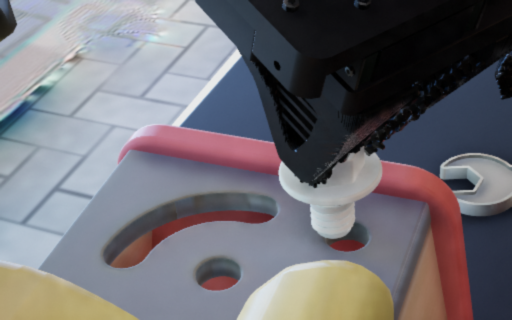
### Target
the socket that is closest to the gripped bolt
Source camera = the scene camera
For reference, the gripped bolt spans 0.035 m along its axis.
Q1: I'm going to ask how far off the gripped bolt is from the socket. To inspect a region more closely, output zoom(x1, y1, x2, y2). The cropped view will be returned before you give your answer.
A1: zoom(270, 130, 390, 250)
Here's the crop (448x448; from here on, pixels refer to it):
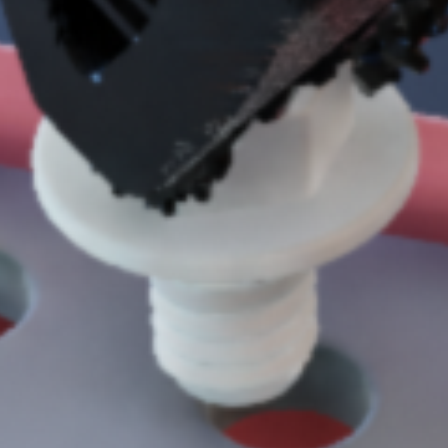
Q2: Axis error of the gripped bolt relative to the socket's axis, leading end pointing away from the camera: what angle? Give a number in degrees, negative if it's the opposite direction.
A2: -1
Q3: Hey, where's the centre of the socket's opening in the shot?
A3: (287, 393)
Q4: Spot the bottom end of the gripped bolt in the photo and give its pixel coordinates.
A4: (237, 359)
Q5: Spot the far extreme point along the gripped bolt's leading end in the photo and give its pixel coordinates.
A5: (236, 311)
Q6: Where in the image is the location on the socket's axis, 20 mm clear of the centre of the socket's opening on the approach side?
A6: (282, 227)
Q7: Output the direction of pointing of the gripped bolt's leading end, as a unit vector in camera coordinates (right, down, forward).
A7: [0.09, 0.80, 0.59]
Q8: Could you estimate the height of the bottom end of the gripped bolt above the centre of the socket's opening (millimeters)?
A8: 3.6
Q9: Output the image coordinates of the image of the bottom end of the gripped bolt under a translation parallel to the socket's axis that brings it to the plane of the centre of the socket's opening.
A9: (239, 388)
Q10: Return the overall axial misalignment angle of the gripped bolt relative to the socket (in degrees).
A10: 1
